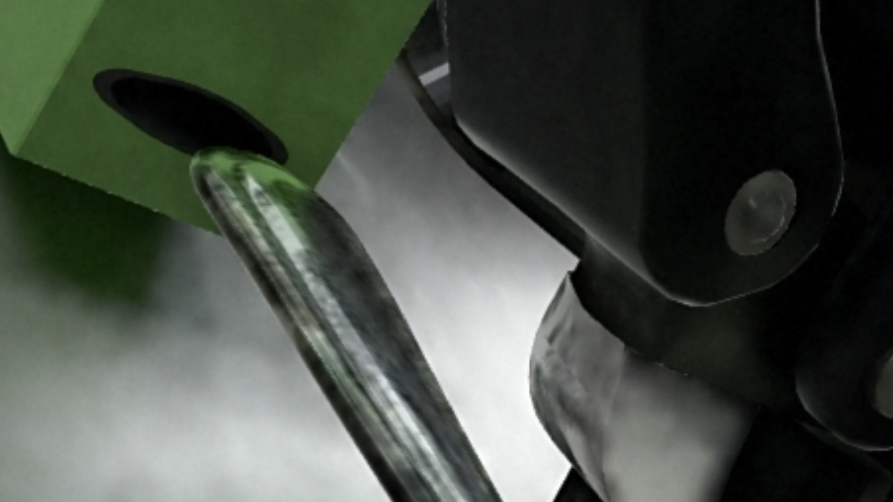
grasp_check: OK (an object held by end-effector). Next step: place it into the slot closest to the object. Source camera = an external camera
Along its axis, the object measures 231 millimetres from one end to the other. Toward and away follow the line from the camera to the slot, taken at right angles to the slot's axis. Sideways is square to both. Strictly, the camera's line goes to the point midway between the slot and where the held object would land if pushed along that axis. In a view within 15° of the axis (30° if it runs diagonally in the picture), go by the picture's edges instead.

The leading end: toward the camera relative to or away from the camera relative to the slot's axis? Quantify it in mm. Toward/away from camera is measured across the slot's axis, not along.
Toward, 1 mm

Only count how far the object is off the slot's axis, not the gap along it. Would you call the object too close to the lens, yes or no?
Yes

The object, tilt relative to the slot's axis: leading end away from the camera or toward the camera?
Toward

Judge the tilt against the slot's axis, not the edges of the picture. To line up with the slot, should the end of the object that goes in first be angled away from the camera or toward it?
away

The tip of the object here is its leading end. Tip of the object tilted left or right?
Right
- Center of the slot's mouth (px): (193, 120)
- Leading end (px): (250, 161)
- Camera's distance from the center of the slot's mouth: 25.6 cm
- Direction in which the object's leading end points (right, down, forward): [-0.35, -0.57, 0.74]
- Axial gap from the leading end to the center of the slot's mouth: 16 mm
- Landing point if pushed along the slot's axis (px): (209, 99)
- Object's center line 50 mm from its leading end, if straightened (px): (412, 404)
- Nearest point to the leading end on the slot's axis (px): (233, 183)
